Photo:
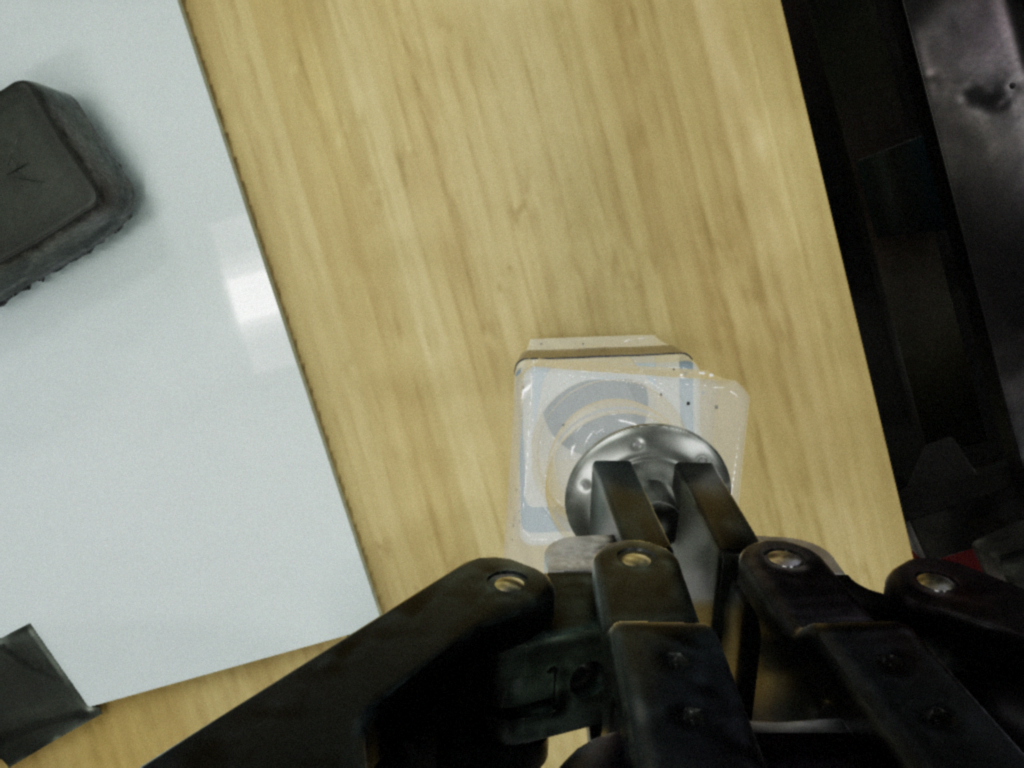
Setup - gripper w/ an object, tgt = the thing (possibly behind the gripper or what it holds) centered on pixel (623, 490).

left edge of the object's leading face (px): (564, 499)
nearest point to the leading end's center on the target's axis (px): (626, 499)
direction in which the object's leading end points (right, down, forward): [-0.02, -0.41, 0.91]
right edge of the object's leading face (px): (730, 494)
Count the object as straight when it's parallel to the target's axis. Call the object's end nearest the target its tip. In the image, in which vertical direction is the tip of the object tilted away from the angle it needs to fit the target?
Up
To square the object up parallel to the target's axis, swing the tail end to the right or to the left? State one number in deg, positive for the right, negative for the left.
-4
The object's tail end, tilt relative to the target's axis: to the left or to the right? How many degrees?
right, 4 deg
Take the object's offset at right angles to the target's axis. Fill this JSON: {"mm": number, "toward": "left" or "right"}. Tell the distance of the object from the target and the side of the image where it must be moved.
{"mm": 4.1, "toward": "left"}
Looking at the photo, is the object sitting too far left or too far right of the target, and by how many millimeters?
Too far right, 4.1 mm
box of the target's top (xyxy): [500, 367, 752, 612]
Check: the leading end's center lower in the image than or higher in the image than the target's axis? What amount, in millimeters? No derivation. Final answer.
higher, 0.5 mm
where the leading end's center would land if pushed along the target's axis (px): (644, 488)
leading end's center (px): (647, 497)
